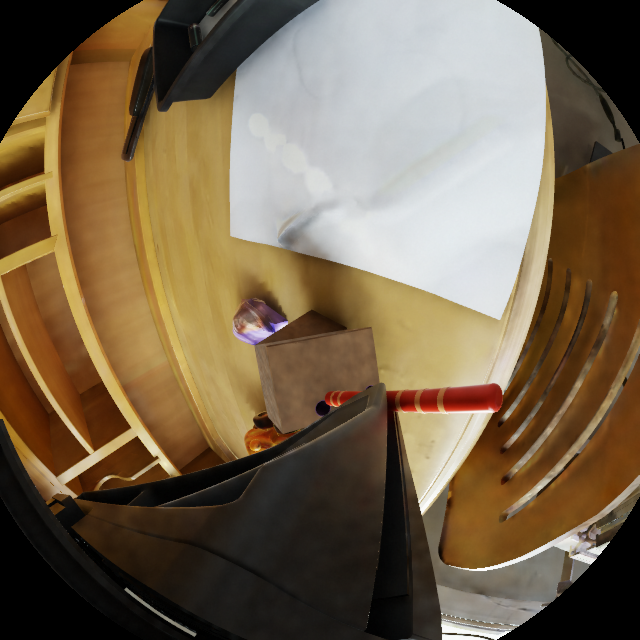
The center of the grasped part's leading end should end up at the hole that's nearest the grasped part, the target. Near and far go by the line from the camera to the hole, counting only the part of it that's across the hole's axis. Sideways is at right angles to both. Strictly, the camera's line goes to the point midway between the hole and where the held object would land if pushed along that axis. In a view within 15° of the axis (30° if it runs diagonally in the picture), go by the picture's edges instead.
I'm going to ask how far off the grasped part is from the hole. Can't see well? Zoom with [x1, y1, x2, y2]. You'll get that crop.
[270, 330, 370, 430]
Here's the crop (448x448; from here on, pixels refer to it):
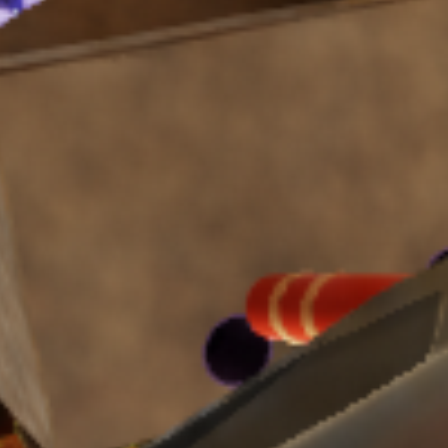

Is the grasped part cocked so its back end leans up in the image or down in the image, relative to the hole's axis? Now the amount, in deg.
up, 9°

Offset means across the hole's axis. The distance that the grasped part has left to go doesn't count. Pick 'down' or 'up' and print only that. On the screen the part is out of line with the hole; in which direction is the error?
up

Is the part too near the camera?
Yes
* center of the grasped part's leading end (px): (269, 306)
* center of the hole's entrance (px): (237, 350)
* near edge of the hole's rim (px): (209, 337)
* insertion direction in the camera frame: [-0.42, 0.09, 0.90]
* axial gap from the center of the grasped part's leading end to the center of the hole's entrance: 9.7 mm
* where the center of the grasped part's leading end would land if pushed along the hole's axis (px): (231, 290)
